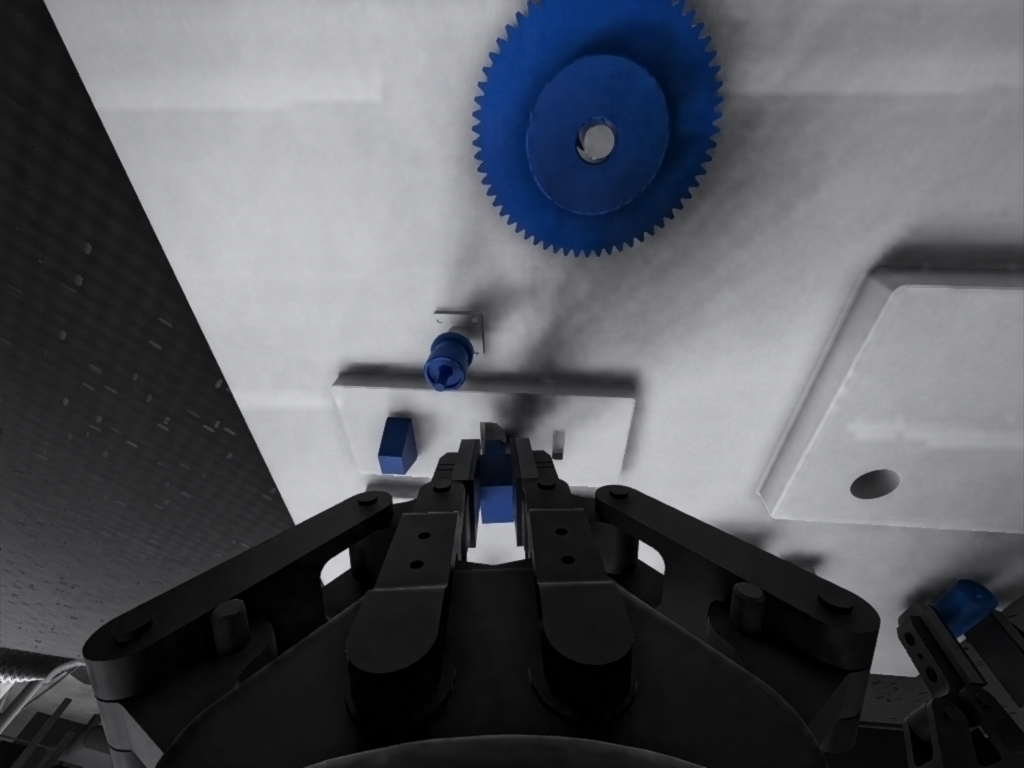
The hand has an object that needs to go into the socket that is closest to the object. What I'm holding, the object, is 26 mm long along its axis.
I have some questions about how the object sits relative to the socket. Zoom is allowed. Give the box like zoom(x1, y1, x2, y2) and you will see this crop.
zoom(410, 380, 570, 540)
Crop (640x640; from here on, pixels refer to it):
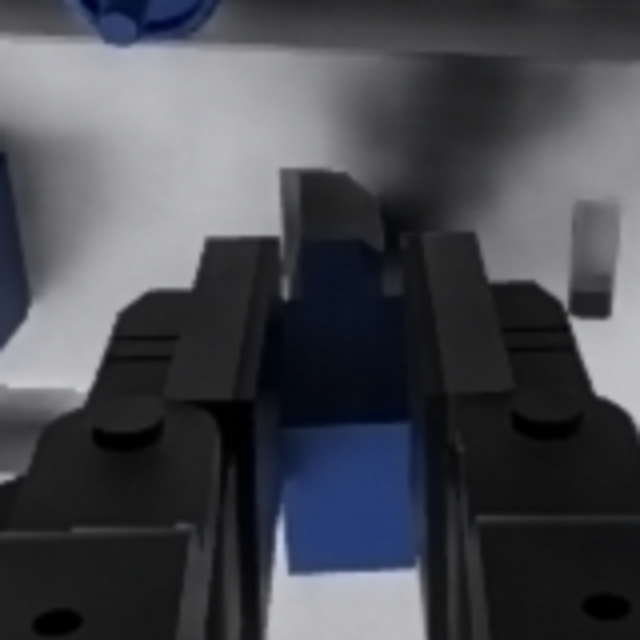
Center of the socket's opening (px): [330, 241]
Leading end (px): [344, 297]
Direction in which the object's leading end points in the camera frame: [-0.04, -0.59, 0.81]
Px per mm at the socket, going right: 9.7
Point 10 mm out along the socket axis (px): [318, 311]
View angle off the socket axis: 44 degrees
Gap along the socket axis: 2.4 mm
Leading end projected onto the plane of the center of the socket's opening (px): [347, 281]
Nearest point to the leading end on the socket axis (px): [327, 258]
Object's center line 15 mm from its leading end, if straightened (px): [327, 408]
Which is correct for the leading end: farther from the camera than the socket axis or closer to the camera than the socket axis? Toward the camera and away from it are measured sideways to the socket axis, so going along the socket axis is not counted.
Farther
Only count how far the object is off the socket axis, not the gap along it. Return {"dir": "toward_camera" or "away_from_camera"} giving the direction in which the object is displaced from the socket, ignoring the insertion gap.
{"dir": "away_from_camera"}
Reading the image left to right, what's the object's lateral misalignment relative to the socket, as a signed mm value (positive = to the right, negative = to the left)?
+2.4 mm
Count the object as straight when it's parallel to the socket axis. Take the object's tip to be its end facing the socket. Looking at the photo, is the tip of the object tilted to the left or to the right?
To the left.
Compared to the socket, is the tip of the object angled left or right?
Left.
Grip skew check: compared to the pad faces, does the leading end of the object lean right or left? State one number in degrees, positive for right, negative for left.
0
